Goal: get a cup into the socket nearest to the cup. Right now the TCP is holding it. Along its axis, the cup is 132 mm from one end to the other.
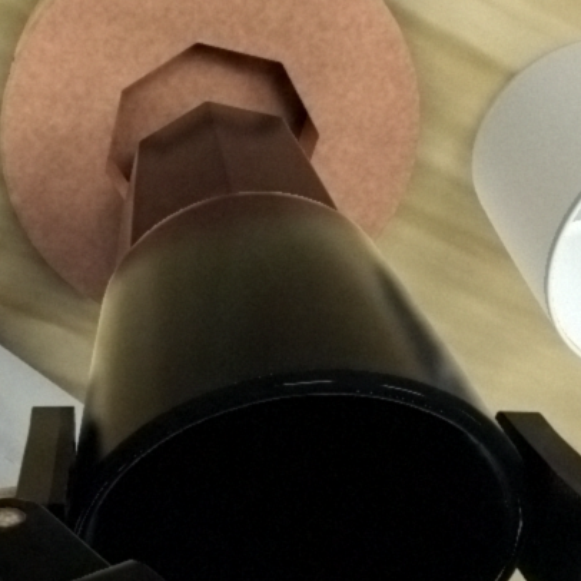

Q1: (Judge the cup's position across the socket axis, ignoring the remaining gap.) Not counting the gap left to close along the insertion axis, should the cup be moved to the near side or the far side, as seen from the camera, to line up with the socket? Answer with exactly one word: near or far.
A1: near
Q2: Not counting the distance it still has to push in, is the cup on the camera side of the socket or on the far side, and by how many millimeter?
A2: On the far side, 8 mm.
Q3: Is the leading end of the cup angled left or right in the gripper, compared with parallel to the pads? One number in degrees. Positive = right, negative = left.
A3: -1
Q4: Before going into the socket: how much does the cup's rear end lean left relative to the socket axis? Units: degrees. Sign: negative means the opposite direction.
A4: 1
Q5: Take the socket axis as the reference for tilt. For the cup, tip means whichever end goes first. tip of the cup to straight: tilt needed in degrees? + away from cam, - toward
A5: +3°
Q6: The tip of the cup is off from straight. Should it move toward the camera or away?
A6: away
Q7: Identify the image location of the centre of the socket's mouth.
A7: (211, 153)
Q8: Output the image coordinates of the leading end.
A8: (218, 193)
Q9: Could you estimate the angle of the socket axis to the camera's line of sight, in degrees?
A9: 22°
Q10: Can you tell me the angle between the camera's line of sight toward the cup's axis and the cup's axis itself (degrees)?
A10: 27°
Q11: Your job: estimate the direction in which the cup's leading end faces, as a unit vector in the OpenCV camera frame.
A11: [-0.06, -0.63, 0.78]
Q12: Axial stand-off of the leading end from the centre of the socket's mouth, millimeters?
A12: 10 mm
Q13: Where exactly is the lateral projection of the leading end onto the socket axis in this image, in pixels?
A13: (215, 167)
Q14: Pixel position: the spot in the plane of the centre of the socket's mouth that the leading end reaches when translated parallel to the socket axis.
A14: (214, 179)
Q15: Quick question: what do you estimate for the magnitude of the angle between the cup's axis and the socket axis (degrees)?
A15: 3°
